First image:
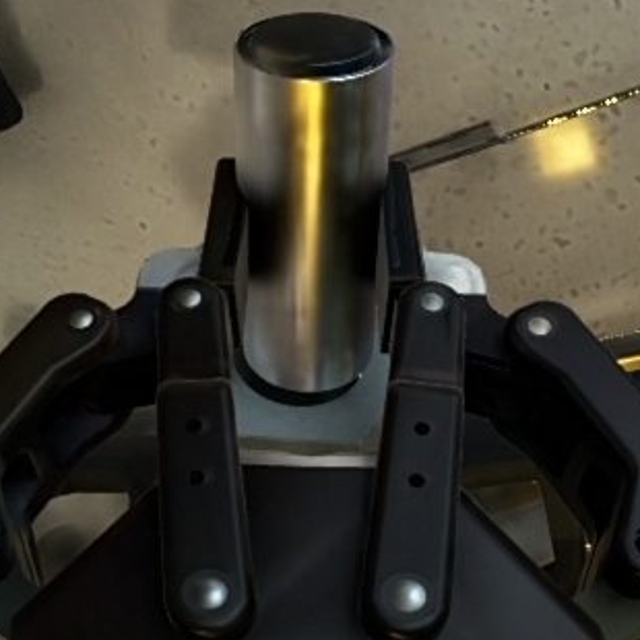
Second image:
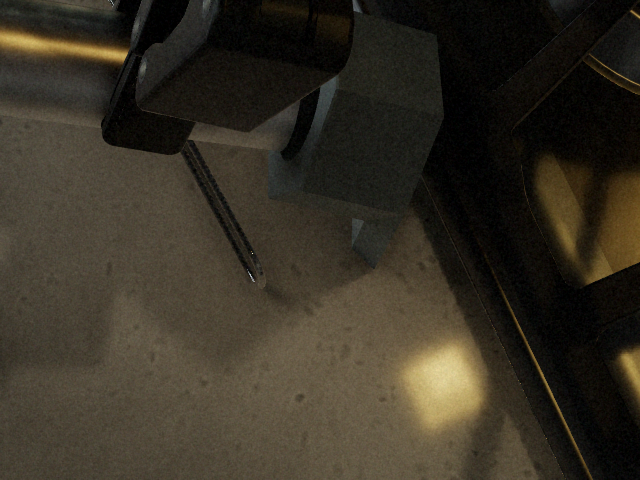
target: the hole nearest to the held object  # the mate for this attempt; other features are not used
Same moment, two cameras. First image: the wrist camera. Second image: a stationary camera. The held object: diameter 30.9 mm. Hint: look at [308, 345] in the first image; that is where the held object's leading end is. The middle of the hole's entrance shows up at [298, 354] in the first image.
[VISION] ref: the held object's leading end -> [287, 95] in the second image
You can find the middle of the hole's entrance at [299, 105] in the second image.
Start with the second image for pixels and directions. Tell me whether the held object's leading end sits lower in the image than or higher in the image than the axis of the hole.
higher

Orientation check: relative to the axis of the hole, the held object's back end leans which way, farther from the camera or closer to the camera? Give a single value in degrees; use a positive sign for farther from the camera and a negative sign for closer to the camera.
2

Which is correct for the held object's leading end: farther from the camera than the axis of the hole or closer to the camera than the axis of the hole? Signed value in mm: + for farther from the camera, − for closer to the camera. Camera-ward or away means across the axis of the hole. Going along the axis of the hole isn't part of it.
1

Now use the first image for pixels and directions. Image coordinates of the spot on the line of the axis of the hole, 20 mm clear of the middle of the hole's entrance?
[304, 298]

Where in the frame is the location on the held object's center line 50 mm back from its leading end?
[311, 170]

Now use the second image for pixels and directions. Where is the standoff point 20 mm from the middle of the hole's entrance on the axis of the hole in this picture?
[231, 87]

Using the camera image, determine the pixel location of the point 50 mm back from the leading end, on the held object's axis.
[105, 69]

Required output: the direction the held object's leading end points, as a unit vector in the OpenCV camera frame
[0.95, 0.10, 0.28]

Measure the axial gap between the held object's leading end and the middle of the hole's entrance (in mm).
4 mm

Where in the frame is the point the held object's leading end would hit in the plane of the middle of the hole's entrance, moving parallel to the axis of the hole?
[299, 99]

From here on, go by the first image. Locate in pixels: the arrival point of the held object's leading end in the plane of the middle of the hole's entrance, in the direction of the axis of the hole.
[307, 355]

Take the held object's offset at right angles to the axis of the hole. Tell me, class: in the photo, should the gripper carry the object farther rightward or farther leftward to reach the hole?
It should carry it farther leftward.
